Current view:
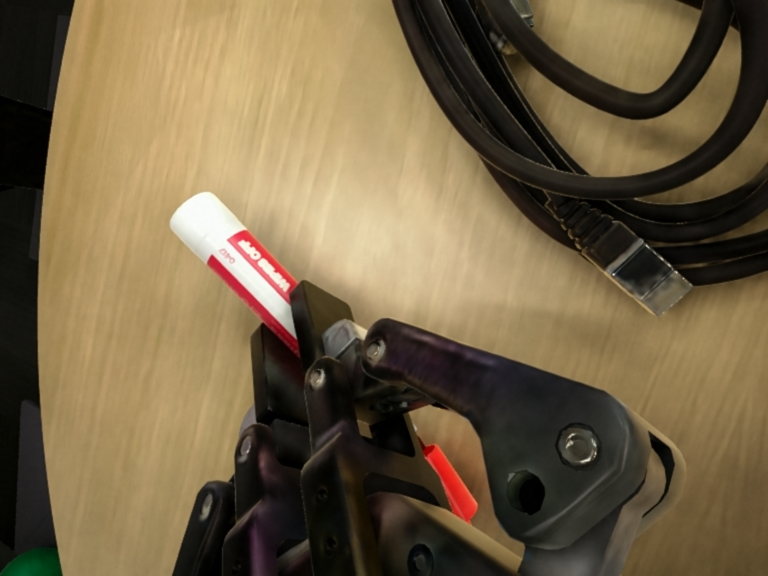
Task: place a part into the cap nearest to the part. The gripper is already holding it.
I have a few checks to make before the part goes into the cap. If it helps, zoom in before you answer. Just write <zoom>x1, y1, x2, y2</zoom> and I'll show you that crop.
<zoom>360, 410, 460, 510</zoom>
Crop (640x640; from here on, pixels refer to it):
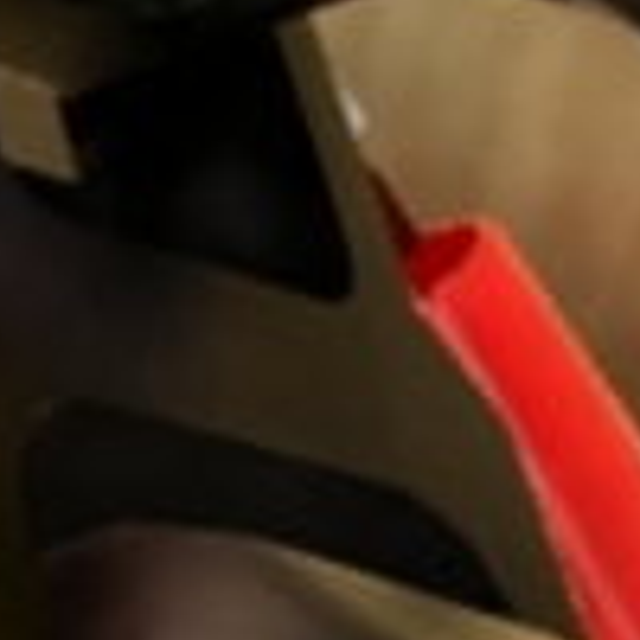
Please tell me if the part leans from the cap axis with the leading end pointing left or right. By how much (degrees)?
14 degrees right
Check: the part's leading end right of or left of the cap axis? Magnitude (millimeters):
2.9 mm right
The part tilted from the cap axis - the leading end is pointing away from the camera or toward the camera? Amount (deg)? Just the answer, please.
8 degrees away
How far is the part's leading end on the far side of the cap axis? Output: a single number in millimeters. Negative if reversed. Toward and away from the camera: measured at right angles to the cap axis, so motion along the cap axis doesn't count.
1.7
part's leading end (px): (405, 251)
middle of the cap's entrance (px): (369, 300)
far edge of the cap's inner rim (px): (356, 276)
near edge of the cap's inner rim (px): (383, 326)
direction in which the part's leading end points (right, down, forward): [0.70, 0.72, 0.03]
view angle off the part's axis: 71 degrees
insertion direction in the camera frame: [0.51, 0.85, -0.14]
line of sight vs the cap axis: 78 degrees
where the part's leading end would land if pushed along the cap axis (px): (413, 264)
